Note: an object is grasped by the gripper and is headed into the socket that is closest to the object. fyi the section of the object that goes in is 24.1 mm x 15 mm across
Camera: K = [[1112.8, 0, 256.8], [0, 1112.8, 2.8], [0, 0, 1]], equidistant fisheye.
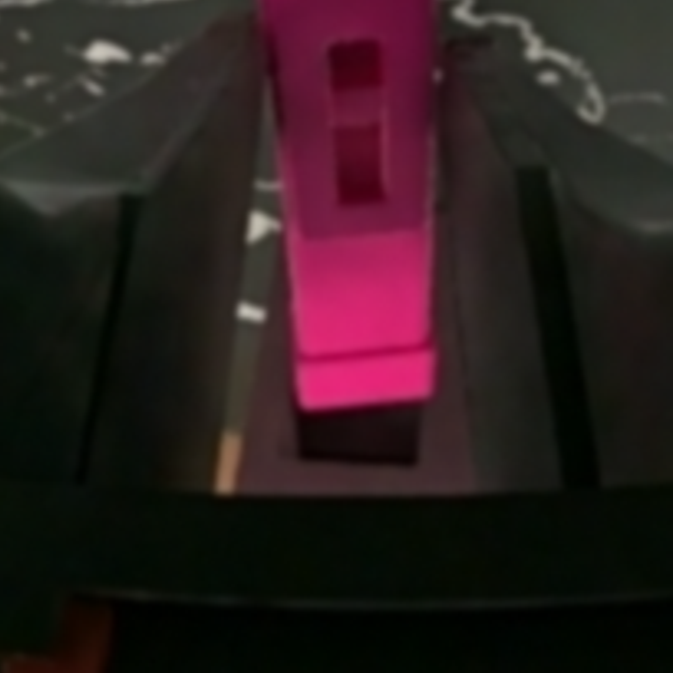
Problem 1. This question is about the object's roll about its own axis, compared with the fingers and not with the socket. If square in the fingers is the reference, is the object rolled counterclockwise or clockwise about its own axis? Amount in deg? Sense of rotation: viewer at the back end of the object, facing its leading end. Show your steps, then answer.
Across its leading end, its midline runs from [298, 377] to [427, 364]
Square in the fingers, that would run from [298, 371] to [428, 370]
So it's rolled about 6° counterclockwise
Answer: 6° counterclockwise
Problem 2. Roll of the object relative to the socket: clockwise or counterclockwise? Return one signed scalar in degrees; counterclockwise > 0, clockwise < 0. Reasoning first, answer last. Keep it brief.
Across its leading end, its midline runs from [298, 377] to [427, 364]
Matched to the socket, that would run from [299, 367] to [428, 374]
So it's rolled about 11° counterclockwise
Answer: 11
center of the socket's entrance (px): [351, 422]
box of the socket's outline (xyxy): [275, 377, 424, 467]
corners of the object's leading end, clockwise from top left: [296, 344], [422, 331], [433, 398], [301, 412]
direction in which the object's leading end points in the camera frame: [0.09, 0.77, 0.63]
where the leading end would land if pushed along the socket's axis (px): [365, 421]
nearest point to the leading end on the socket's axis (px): [348, 372]
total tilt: 1°
